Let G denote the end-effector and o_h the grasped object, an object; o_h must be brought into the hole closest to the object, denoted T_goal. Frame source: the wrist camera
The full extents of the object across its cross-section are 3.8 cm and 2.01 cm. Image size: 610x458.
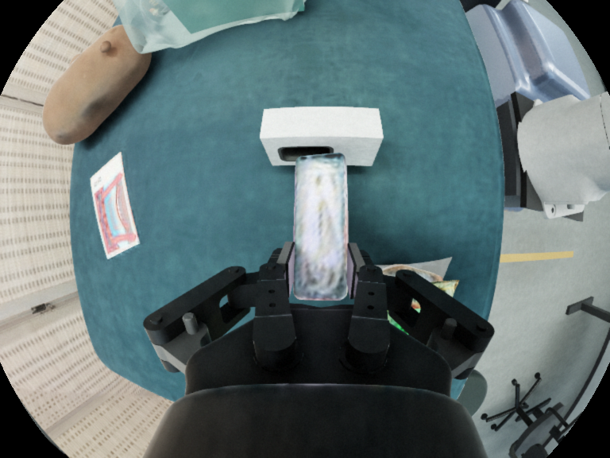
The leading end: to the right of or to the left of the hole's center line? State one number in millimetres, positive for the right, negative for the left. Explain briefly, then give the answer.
Leading end at (321, 158), hole at (305, 154)
Gap along the axis ≈ 6.5 mm
Pushed straight in, it lands at (321, 151)
Its miss has a component of 15.2 px to the right
Scale that way ≈ 1.26 px/mm
Offset = 15.2 / 1.26 = 12.1 mm
Answer: 12.1

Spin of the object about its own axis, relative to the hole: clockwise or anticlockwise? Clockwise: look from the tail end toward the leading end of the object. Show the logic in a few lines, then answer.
Across its leading end, its midline runs from (299, 160) to (343, 156)
Matched to the hole, that would run from (298, 158) to (343, 158)
So it's rolled about 11° anticlockwise
Answer: Anticlockwise

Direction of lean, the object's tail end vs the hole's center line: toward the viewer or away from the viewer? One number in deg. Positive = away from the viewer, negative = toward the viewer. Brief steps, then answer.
If it were straight, the object would be seen about 61° from end-on
It's seen about 60° from end-on
Its tail end leans 61 - 60 = 1° toward the viewer, so its leading end points away from the viewer
Answer: -1

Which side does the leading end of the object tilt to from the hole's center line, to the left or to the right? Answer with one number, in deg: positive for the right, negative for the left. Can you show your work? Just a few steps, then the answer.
Leading end at (321, 158)
50 mm back along its center line: (321, 220)
If it were straight, that would be at (320, 221)
The difference has a component of 0.6 px to the right
At about 1.42 px/mm, that's 0.6 / 1.42 = 0.4 mm
Its tail end leans asin(0.4 / 50) = 0° that way
Answer: 0

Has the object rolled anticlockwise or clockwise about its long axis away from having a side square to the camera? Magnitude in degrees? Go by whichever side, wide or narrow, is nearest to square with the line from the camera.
Anticlockwise, 11°

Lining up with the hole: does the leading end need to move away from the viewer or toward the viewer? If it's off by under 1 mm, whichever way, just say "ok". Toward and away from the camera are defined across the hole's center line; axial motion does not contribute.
Away
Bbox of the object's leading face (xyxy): [296, 150, 344, 165]
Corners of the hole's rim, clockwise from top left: (279, 147), (330, 147), (329, 160), (283, 160)
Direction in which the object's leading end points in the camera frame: [0.02, -0.98, 0.22]
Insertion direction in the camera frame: [0.03, -0.98, 0.20]
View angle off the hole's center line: 60°
